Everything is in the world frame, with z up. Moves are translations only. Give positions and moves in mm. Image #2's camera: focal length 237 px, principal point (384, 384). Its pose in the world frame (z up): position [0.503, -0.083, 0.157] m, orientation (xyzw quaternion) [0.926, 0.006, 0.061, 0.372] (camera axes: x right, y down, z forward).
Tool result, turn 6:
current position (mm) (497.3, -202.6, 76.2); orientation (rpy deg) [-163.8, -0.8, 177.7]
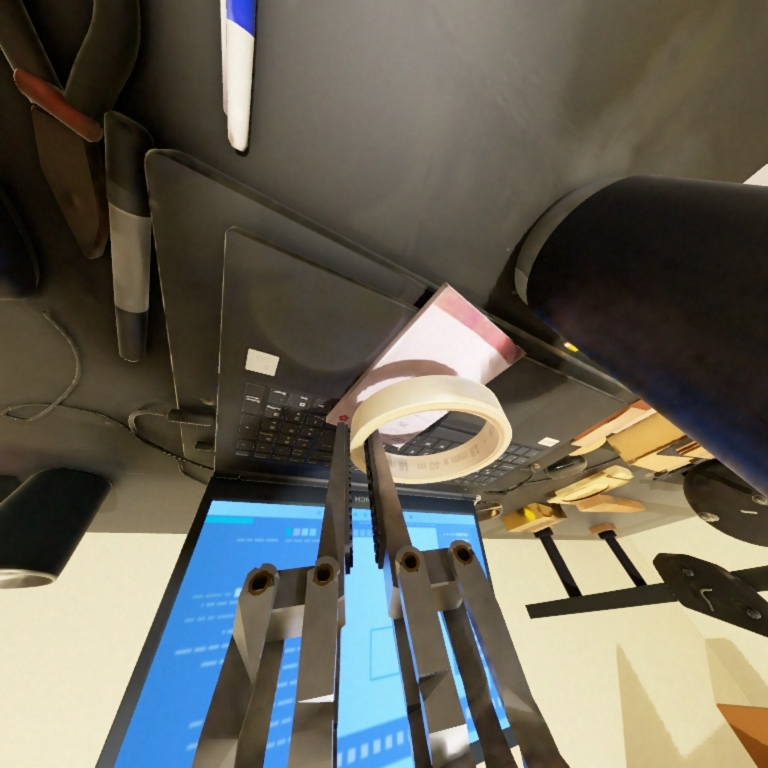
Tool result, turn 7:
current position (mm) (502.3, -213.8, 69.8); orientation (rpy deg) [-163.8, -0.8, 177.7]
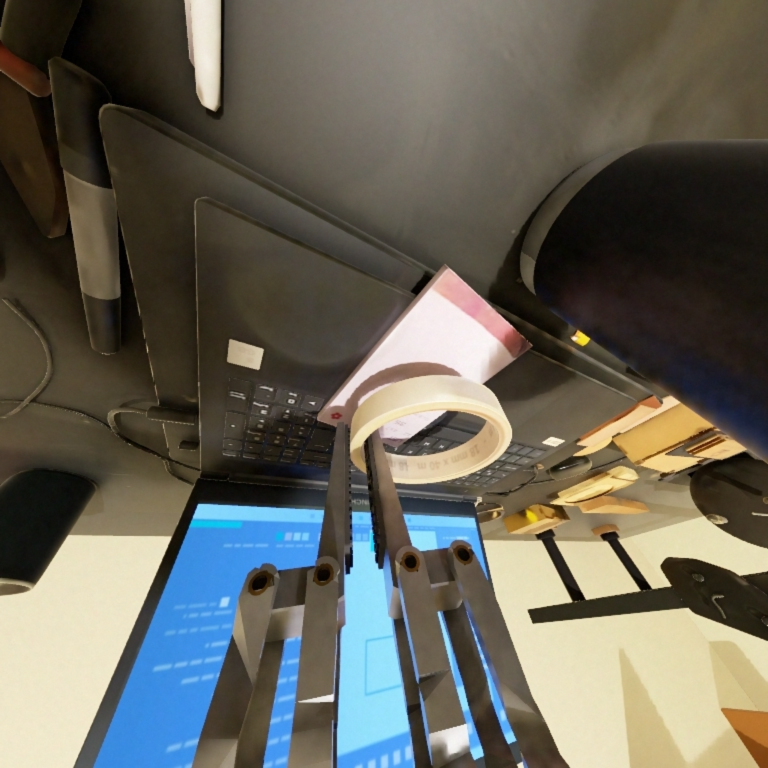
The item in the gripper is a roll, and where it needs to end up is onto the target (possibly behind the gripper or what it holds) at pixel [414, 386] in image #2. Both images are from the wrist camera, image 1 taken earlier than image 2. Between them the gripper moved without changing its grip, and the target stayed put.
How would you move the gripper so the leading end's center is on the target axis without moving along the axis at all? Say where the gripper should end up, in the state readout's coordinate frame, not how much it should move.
(499.9, -201.6, 69.8)
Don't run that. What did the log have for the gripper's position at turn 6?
(497.3, -202.6, 76.2)
